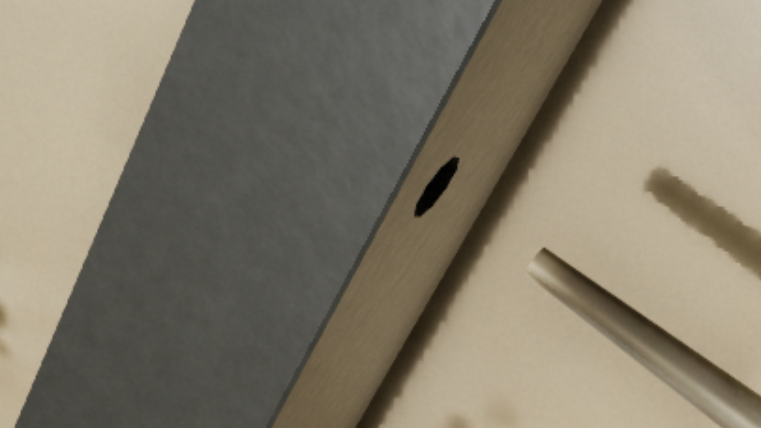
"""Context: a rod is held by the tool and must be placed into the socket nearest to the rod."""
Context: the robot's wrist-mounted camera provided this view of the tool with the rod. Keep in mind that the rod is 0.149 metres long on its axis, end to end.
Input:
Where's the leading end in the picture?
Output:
[534, 260]
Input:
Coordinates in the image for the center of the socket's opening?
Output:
[436, 187]
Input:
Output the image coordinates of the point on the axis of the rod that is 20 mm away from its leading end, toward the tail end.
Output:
[671, 361]
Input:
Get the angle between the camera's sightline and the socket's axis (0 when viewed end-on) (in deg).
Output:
77 degrees
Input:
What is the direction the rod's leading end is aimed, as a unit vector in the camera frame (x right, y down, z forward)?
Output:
[-0.81, -0.59, 0.06]
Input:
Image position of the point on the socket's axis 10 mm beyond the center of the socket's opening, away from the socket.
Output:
[504, 235]
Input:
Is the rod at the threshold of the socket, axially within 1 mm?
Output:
No
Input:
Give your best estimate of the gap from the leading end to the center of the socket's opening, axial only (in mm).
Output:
15.1 mm
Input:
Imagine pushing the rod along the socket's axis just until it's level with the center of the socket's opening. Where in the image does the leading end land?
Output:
[431, 186]
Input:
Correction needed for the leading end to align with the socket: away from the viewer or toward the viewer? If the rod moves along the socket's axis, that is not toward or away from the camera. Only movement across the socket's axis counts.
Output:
Away
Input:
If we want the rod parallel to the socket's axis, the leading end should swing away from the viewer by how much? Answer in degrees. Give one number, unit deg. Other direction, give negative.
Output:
0
